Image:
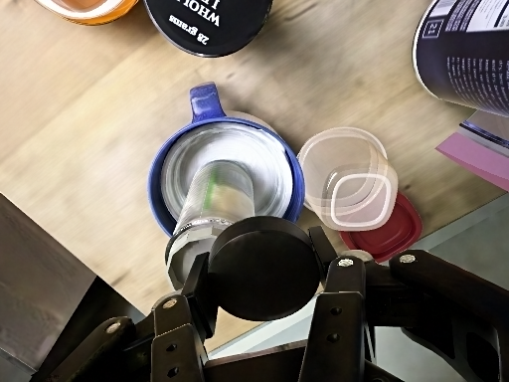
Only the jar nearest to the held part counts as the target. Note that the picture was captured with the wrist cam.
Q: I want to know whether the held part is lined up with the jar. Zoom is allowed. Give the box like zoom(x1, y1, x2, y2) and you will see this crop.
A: zoom(110, 82, 410, 382)
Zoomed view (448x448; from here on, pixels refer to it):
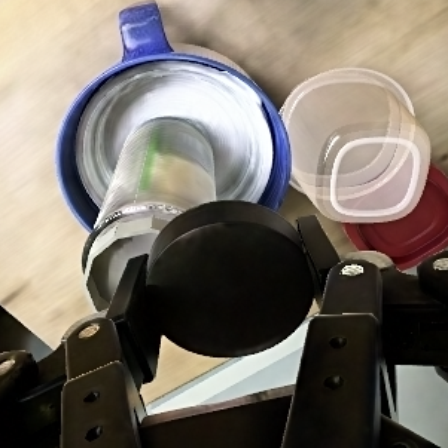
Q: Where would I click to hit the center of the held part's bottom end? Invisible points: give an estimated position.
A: [227, 269]
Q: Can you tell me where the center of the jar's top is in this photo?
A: [150, 286]
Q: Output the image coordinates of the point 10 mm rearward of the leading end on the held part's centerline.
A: [230, 290]
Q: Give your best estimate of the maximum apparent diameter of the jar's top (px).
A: 135
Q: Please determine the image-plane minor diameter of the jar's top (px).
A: 106
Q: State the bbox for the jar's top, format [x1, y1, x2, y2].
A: [82, 229, 217, 336]
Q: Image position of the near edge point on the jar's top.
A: [148, 228]
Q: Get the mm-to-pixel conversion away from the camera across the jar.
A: 2.5
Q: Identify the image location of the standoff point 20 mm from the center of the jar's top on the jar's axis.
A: [144, 332]
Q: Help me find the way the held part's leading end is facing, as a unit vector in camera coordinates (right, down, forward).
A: [-0.04, -0.41, 0.91]
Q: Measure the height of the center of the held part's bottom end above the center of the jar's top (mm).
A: 2.9
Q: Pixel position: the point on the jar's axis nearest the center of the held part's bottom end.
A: [149, 292]
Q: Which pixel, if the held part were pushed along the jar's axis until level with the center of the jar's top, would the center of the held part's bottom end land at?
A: [227, 264]
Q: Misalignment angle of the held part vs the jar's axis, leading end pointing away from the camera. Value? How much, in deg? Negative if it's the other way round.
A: 1
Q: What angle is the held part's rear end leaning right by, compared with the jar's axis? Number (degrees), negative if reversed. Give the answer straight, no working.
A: 0
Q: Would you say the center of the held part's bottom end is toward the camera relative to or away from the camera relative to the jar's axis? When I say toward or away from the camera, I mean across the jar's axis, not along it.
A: toward
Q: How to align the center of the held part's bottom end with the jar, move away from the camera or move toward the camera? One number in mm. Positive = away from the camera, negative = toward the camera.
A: 9.0
